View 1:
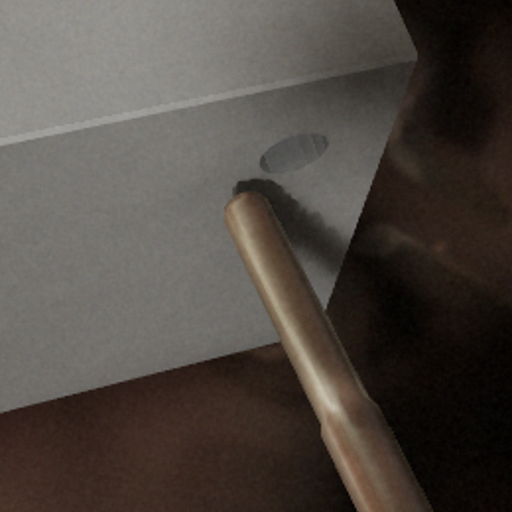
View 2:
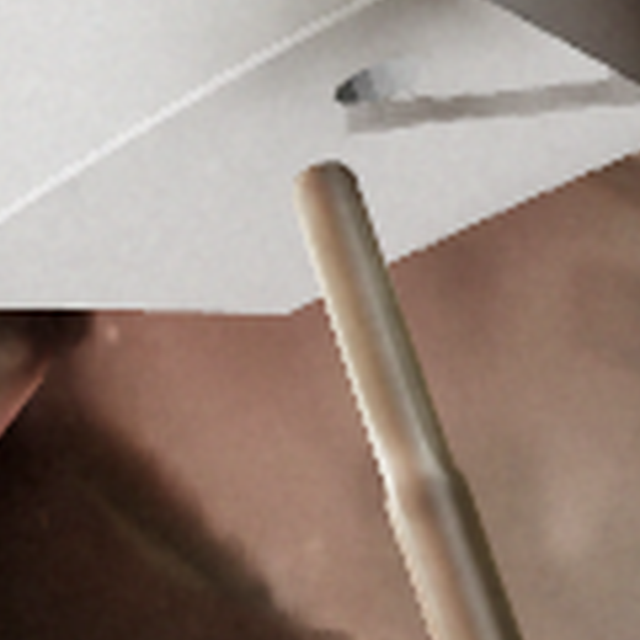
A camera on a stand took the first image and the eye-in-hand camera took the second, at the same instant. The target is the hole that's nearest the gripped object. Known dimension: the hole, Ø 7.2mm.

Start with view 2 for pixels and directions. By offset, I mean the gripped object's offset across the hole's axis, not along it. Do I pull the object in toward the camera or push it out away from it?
Pull it in toward the camera, 2.6 mm.
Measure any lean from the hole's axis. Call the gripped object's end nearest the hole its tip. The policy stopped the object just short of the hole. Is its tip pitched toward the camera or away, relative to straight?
Its tip is pitched away from the camera.
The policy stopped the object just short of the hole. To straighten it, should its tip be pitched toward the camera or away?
Its tip should be pitched toward the camera.
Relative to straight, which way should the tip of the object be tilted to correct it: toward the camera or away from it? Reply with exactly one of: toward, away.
toward
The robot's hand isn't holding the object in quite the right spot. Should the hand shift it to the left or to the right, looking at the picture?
It should shift it to the right.
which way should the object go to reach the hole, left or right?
right
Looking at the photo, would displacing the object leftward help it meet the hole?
No
